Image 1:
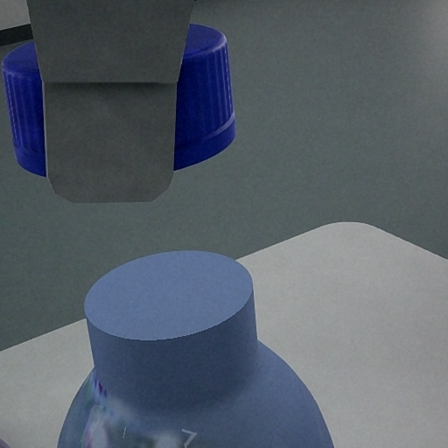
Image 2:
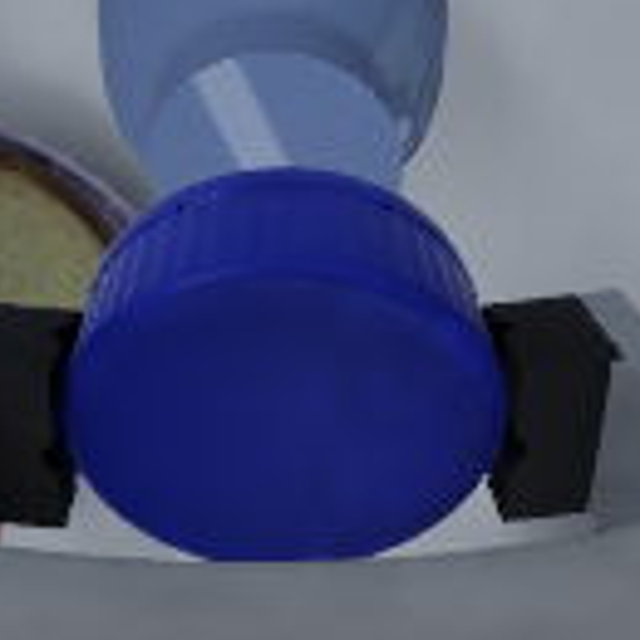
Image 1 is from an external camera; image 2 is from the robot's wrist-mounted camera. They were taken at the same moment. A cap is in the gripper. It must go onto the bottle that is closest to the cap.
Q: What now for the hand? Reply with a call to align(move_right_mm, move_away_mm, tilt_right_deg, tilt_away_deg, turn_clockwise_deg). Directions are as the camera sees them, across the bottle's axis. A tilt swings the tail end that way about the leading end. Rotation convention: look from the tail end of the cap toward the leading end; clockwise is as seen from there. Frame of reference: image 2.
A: align(0.2, -3.8, 1, 2, 0)

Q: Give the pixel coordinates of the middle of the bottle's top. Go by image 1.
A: (168, 291)

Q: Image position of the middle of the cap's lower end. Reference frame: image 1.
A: (125, 141)

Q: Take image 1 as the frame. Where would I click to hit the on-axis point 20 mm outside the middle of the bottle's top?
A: (155, 200)

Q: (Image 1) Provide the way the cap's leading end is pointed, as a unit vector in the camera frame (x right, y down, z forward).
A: [0.09, 0.90, 0.43]

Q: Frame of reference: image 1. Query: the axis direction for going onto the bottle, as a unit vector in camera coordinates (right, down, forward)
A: [0.13, 0.89, 0.44]

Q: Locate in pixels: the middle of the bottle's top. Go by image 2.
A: (277, 168)

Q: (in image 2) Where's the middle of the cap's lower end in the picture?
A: (282, 333)

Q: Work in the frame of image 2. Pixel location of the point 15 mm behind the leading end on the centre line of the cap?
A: (283, 423)

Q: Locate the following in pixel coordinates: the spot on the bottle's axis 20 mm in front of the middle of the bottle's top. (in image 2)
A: (280, 244)

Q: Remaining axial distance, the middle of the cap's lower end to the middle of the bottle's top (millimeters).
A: 32.3 mm

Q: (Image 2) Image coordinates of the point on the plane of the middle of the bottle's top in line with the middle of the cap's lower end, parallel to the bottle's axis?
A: (277, 192)

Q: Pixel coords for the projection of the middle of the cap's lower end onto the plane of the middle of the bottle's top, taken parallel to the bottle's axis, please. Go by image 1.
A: (149, 293)
